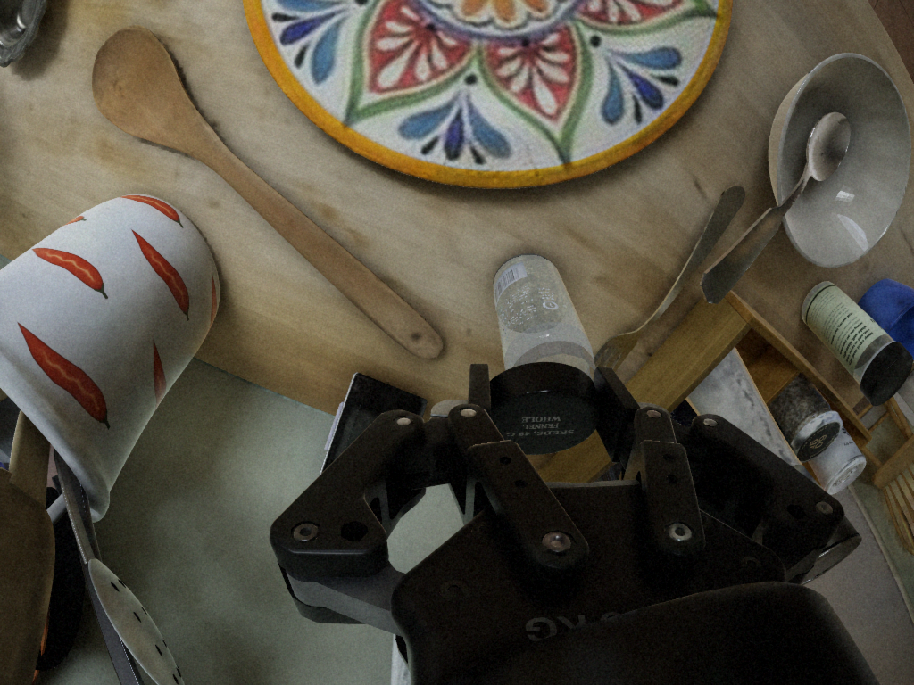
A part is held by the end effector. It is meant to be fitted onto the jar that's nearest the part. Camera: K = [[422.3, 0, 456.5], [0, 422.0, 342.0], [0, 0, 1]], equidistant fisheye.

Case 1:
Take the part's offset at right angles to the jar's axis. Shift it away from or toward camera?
Away
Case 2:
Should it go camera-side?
No.
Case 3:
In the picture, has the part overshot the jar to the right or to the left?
It has overshot to the left.
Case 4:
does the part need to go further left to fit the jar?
no
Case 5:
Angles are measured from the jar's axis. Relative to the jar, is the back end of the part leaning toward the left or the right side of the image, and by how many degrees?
Toward the left side, 6 degrees
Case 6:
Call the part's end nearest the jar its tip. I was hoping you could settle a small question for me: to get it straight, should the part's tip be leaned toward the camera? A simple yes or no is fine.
No
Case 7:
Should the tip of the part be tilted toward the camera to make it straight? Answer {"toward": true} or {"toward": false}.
{"toward": false}
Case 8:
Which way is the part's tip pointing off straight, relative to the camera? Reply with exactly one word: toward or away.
toward
